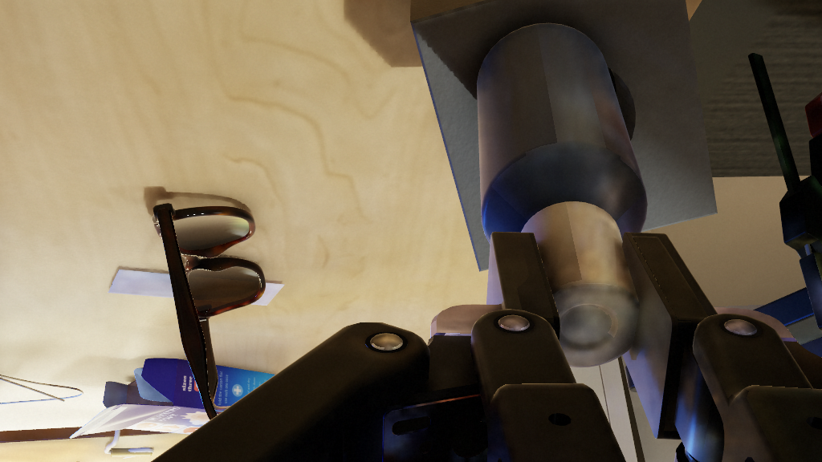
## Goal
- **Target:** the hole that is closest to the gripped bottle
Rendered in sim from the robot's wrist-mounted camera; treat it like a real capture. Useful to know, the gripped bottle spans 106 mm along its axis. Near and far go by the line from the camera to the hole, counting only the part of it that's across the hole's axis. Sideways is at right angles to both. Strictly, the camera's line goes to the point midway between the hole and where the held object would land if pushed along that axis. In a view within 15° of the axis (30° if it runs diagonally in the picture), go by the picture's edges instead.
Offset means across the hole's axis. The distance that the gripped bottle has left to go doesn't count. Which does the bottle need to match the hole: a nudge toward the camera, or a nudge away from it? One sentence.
It needs a nudge away from the camera.

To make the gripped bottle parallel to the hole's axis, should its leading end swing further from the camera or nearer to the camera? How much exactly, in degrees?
8 degrees further

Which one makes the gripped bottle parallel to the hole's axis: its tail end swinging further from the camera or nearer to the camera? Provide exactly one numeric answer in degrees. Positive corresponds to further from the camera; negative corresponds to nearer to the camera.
-8

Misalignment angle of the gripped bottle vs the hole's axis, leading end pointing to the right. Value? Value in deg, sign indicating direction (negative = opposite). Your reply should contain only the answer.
+6

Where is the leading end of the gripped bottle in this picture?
[541, 80]

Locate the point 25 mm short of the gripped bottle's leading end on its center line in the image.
[550, 122]

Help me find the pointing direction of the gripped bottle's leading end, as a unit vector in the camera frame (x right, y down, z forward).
[0.03, -0.56, 0.83]

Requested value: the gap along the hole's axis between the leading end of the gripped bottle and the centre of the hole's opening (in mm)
3.8

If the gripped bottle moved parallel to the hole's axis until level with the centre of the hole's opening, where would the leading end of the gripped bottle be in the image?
[539, 76]
